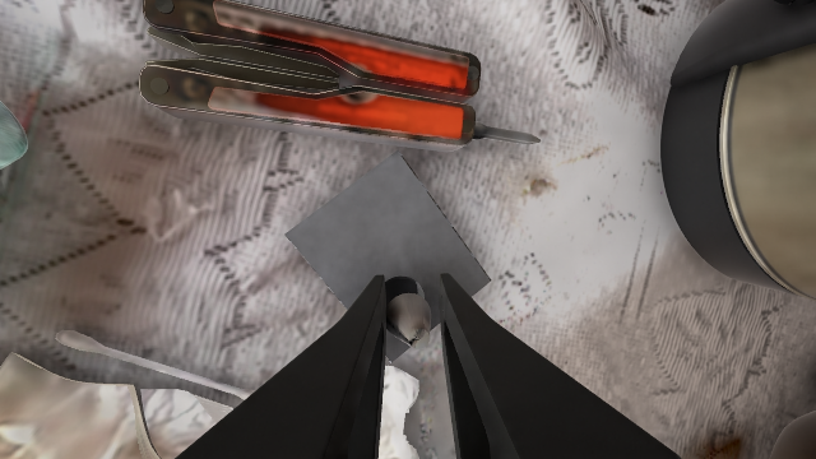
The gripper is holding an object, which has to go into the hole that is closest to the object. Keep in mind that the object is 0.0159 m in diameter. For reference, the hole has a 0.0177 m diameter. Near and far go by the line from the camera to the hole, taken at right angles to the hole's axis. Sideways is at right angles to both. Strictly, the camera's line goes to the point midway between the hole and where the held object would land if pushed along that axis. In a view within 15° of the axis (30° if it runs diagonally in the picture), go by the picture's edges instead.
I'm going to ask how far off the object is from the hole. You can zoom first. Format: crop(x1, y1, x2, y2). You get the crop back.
crop(350, 240, 480, 370)
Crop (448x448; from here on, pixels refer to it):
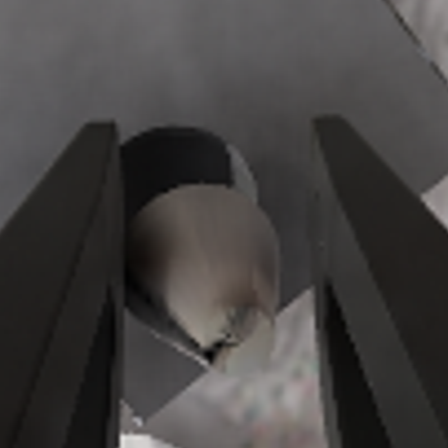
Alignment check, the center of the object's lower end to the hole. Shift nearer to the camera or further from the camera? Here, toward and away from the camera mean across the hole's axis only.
nearer
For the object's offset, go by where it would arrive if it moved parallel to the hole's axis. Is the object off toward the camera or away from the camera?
away from the camera
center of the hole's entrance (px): (173, 210)
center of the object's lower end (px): (198, 263)
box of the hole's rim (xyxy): [85, 125, 257, 294]
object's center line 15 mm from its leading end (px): (232, 326)
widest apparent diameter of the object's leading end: 168 px
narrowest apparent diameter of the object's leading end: 155 px
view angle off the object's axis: 23°
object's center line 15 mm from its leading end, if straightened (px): (233, 321)
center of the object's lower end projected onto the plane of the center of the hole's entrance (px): (182, 237)
